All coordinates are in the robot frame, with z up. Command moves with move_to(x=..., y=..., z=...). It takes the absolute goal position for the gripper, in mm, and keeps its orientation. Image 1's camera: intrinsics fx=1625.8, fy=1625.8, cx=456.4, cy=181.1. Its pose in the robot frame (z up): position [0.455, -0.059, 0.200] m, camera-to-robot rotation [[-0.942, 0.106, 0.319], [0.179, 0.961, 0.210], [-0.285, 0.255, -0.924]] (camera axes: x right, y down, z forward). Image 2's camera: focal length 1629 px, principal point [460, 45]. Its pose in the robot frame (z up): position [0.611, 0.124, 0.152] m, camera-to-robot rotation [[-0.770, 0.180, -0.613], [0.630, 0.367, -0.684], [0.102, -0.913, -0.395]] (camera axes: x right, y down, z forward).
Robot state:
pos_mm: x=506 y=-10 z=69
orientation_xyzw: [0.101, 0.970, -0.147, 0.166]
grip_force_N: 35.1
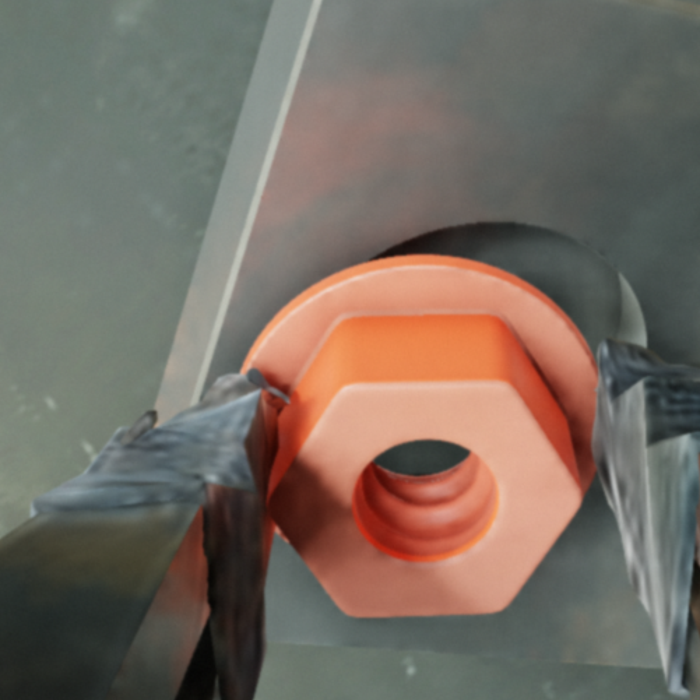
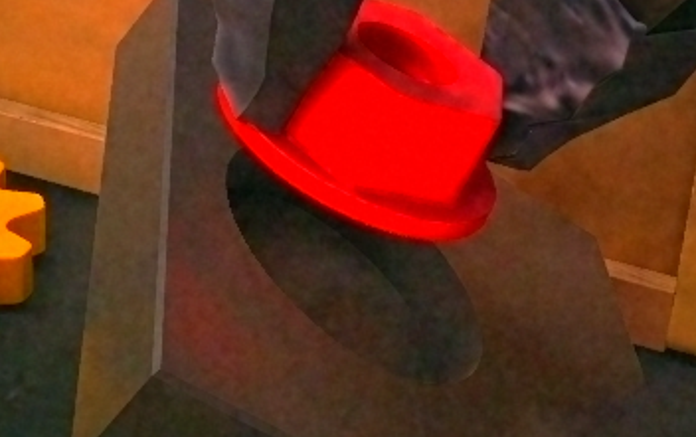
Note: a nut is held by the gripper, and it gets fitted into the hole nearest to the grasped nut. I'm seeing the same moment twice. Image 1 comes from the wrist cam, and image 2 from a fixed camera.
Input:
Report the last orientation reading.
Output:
[0.101, 0.970, -0.147, 0.166]
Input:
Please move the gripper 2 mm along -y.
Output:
move_to(x=506, y=-12, z=69)
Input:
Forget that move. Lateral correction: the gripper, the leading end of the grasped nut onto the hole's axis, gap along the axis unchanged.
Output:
move_to(x=501, y=-5, z=64)
